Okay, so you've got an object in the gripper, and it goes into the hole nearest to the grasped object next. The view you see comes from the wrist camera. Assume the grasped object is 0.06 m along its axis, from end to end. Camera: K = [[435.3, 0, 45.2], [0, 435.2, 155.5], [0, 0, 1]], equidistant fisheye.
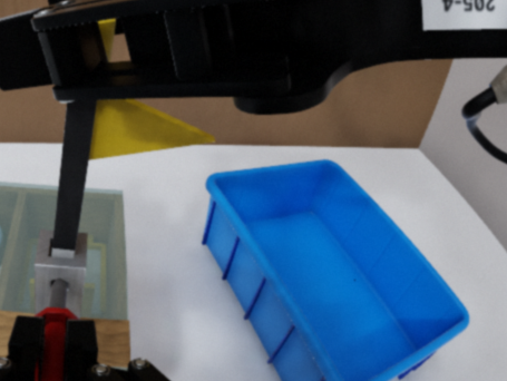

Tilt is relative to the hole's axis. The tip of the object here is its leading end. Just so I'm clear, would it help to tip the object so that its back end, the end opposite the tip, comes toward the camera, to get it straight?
No

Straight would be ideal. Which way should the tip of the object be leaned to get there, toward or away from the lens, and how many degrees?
Toward the lens, 16°

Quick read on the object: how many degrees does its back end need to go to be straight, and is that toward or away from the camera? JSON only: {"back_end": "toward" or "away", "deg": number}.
{"back_end": "away", "deg": 16}

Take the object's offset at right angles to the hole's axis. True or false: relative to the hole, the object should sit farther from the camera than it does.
True
